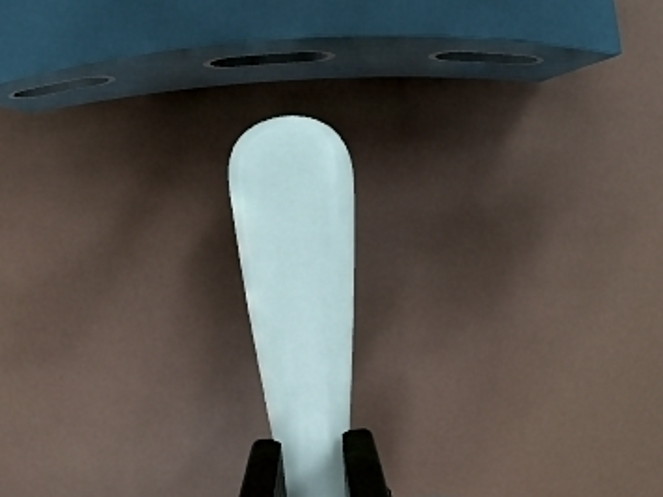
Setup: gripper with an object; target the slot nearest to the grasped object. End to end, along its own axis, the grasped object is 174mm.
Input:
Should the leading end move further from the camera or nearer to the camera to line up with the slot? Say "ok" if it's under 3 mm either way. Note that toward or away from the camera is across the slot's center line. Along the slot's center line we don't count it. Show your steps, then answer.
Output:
Leading end at (285, 116), slot at (268, 59)
Gap along the axis ≈ 14.3 mm
Pushed straight in, it lands at (281, 48)
Its miss has a component of 10.4 px nearer to the camera
Scale that way ≈ 1.2 px/mm
Offset = 10.4 / 1.2 = 8.7 mm
Answer: Further
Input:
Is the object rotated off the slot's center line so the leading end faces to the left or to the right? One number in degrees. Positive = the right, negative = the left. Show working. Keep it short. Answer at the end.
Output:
Leading end at (285, 116)
50 mm back along its center line: (305, 370)
If it were straight, that would be at (299, 357)
The difference has a component of 4.1 px to the right
At about 4.9 px/mm, that's 4.1 / 4.9 = 0.8 mm
Its rear end leans asin(0.8 / 50) = 1° that way, so its leading end points to the left
Answer: -1
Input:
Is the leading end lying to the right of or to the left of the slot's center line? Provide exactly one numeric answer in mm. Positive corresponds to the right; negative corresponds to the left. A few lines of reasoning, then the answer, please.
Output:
Leading end at (285, 116), slot at (268, 59)
Gap along the axis ≈ 14.3 mm
Pushed straight in, it lands at (281, 48)
Its miss has a component of 13.2 px to the right
Scale that way ≈ 4.79 px/mm
Offset = 13.2 / 4.79 = 2.8 mm
Answer: 2.8
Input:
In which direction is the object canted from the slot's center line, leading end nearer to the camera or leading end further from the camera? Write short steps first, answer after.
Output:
If it were straight, the object would be seen about 83° from end-on
It's seen about 72° from end-on
Its rear end leans 83 - 72 = 11° nearer to the camera, so its leading end points further from the camera
Answer: Further
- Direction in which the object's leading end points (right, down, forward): [-0.08, -1.00, 0.00]
